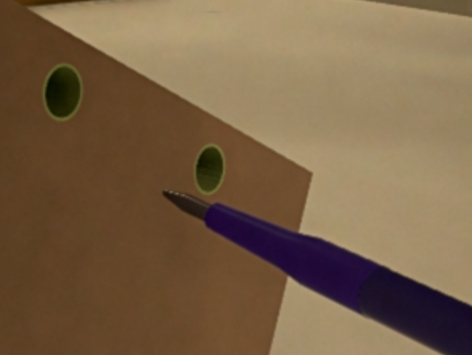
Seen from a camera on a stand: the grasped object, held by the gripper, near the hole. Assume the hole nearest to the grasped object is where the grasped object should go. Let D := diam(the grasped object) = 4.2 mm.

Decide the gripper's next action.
Tilt the grasped object's back end 9 deg toward the top of the picture and 6 deg further from the camera, pivoting on its leading end. Move the grasped object 7.7 mm toward the top of the picture. Then push it straight in.

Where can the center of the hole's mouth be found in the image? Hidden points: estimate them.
(63, 92)

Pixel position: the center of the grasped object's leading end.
(165, 192)

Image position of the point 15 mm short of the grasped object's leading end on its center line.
(318, 265)

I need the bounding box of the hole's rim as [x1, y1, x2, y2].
[44, 66, 80, 118]

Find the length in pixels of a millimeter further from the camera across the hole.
6.3

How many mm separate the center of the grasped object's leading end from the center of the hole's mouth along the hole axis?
13.2 mm

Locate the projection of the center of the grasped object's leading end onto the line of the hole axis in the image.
(175, 112)

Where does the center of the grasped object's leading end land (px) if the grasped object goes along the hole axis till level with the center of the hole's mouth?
(53, 162)

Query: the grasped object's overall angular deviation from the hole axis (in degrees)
11 deg
